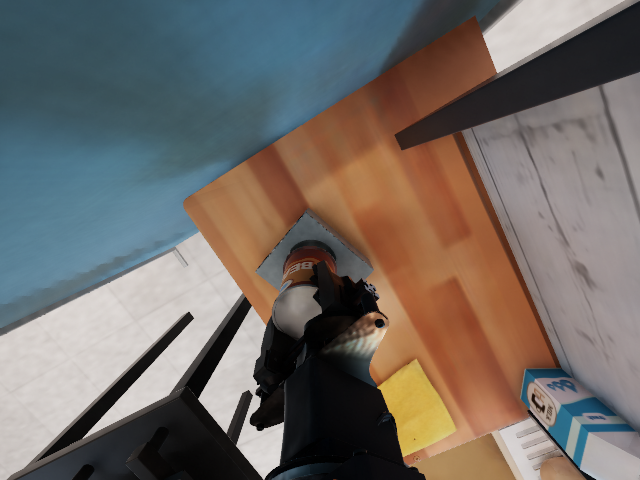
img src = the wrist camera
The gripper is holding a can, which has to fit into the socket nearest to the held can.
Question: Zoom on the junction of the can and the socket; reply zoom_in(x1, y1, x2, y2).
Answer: zoom_in(240, 210, 360, 330)
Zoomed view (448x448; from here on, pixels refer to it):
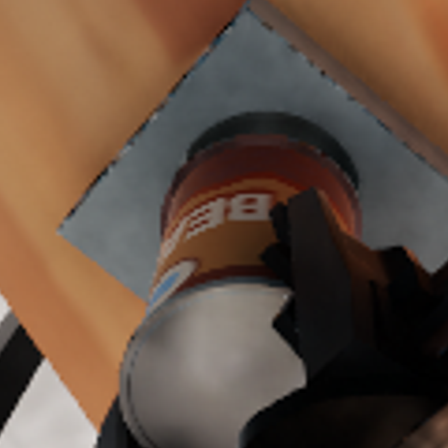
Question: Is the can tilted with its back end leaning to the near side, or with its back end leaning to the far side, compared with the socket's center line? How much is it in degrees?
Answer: Far side, 9°
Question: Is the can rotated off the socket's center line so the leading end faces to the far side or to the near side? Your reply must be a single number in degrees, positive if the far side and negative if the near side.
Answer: -9
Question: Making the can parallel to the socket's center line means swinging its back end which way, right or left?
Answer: Left
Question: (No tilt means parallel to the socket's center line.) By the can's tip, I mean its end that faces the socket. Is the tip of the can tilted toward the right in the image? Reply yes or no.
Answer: no
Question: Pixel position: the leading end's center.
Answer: [261, 224]
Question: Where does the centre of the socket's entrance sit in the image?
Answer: [266, 204]
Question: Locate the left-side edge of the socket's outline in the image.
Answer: [171, 186]
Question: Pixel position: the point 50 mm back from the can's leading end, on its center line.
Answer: [252, 366]
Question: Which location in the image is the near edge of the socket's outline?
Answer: [283, 112]
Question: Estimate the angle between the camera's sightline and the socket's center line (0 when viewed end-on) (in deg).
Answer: 20°
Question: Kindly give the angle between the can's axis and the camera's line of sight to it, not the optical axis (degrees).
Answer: 30°
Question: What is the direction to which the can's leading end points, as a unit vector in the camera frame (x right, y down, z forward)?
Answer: [0.00, -0.40, 0.91]
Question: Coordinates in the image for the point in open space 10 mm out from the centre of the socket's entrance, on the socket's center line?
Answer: [263, 218]
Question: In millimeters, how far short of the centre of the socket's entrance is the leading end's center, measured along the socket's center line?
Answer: Hard to tell at this size: probably 0 to 16 mm. A closer look would settle it.
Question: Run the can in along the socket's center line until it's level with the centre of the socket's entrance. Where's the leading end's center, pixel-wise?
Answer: [265, 205]
